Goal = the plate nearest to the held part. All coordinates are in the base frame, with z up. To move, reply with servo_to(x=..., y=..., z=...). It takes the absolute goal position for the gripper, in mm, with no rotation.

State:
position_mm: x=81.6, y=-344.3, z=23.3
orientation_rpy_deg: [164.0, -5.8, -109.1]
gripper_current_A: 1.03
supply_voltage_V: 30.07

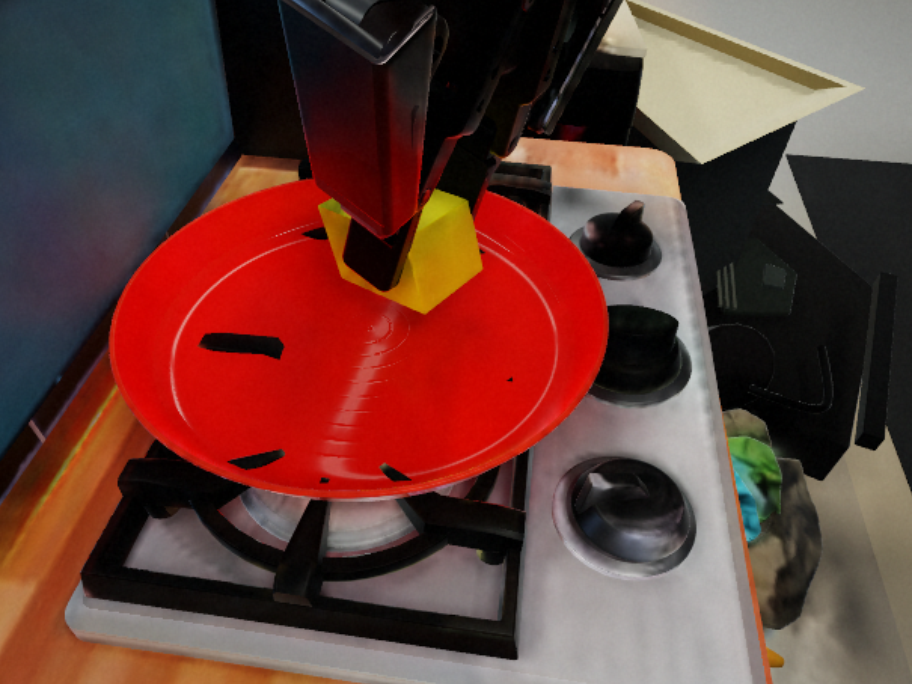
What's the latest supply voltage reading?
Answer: 30.07 V
